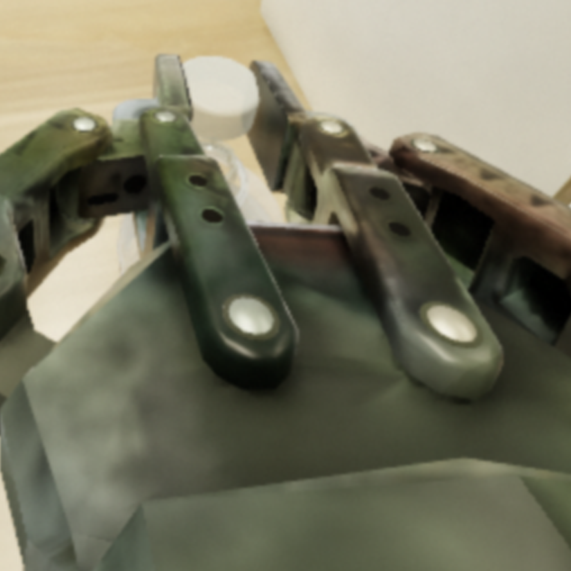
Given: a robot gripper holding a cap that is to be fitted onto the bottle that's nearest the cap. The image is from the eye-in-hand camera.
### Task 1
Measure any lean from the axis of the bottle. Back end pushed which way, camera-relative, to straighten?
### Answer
Toward the camera.

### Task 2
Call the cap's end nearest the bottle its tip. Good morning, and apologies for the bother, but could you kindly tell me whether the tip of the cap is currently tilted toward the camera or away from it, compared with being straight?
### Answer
Toward

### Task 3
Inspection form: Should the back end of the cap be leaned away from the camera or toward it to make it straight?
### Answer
The back end should be leaned 6° toward the camera.

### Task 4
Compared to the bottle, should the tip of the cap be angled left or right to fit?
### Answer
Right.

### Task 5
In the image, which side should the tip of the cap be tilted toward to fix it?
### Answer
Right

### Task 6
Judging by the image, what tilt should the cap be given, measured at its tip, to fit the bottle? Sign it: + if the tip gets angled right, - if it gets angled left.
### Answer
5°
